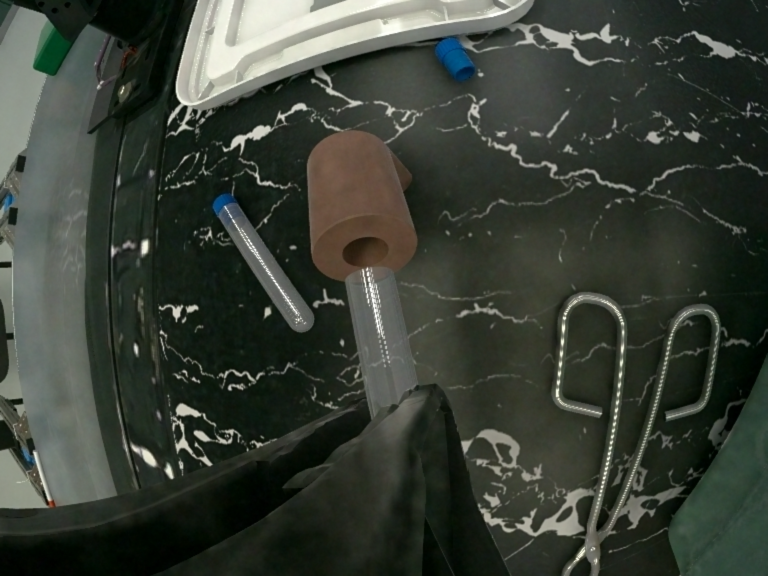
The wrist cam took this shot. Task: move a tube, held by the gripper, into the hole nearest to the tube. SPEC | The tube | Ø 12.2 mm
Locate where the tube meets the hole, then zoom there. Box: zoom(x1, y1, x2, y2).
zoom(220, 130, 500, 410)
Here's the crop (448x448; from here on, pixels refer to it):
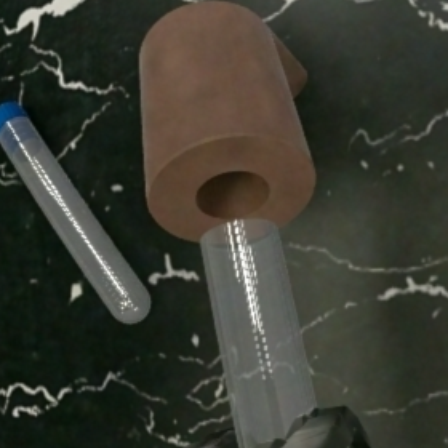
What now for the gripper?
Swing the tube's back end 13 deg towards the camera, pivoting on its leading end. Shift the tube 4.5 mm away from the camera. Then slide it straight in.
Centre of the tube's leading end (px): (238,235)
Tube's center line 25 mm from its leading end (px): (271,395)
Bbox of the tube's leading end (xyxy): [200, 218, 277, 250]
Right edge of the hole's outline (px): (269,189)
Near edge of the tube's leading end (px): (236,220)
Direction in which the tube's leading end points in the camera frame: [-0.20, -0.92, 0.33]
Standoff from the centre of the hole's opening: 11.4 mm
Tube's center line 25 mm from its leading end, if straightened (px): (267,387)
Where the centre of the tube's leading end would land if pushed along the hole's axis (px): (228,179)
